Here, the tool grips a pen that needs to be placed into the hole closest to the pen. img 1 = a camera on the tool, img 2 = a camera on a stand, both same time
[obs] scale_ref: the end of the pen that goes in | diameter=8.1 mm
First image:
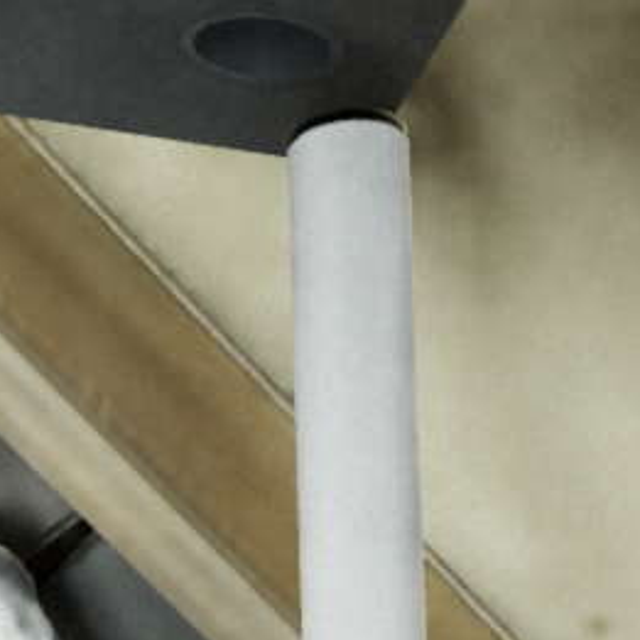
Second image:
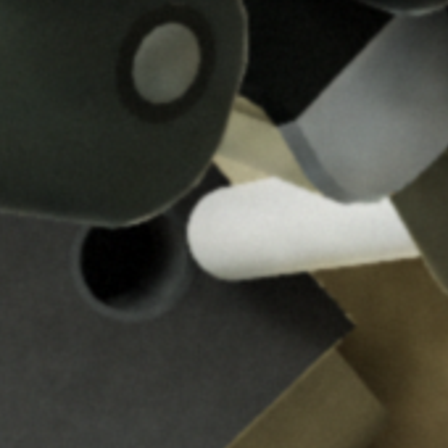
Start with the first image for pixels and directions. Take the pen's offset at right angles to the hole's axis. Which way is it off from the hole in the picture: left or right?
Right

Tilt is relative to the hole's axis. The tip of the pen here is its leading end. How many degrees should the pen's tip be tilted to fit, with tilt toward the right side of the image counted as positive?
10°

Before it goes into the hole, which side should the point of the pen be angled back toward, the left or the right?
It should be angled back toward the right.

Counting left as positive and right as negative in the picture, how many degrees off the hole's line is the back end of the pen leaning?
-10°

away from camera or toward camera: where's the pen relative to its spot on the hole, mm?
away from camera, 4.1 mm

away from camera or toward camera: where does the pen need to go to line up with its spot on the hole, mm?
toward camera, 4.1 mm

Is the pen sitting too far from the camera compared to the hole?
Yes
